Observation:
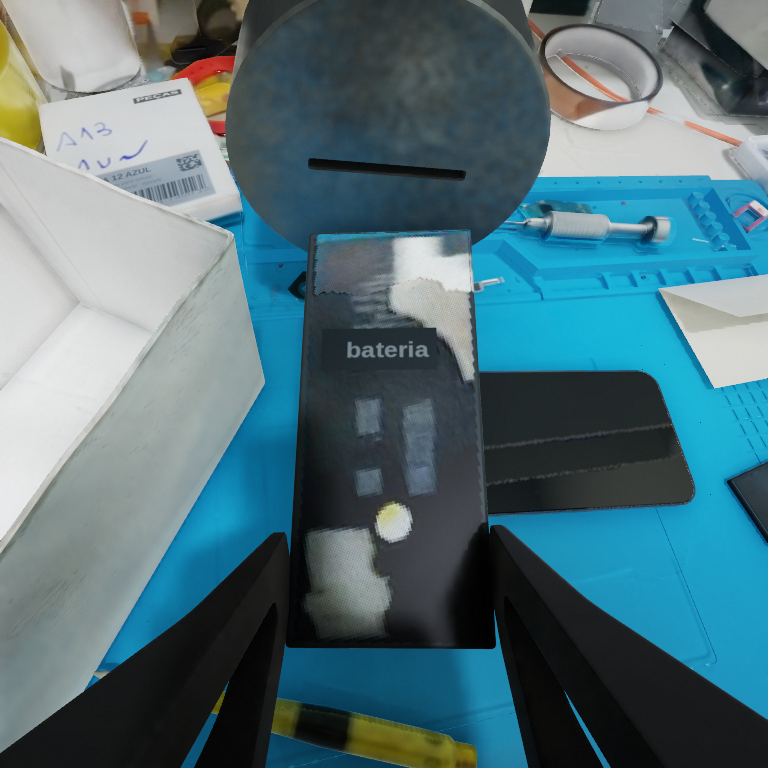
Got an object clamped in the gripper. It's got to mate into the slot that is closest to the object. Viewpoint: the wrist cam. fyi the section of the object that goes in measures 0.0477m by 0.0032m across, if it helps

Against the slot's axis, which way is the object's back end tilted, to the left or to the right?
Left
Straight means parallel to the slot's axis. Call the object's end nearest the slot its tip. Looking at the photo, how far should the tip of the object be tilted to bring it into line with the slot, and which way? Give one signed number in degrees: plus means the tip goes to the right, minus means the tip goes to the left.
-2°
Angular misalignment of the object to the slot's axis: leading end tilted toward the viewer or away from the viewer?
Toward
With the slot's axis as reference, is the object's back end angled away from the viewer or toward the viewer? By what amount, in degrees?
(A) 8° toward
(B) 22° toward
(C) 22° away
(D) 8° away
D
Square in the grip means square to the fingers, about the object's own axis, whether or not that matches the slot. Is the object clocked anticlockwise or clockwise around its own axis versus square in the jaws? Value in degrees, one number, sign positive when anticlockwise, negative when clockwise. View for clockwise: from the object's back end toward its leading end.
0
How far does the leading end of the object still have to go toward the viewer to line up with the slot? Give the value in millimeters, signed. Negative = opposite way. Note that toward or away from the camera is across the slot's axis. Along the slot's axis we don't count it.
+5.0
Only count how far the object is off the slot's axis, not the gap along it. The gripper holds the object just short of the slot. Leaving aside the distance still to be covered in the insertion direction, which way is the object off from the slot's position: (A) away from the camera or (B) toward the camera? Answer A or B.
A
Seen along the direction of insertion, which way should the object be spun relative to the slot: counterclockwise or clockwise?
It should be spun clockwise.
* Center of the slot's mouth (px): x=388, y=170
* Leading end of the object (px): x=389, y=232
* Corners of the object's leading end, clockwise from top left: x=311, y=230, x=468, y=227, x=466, y=234, x=313, y=236
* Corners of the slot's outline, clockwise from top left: x=307, y=157, x=467, y=170, x=463, y=181, x=308, y=169
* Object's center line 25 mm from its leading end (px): x=389, y=309
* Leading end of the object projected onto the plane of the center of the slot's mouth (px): x=386, y=183
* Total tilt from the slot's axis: 9°
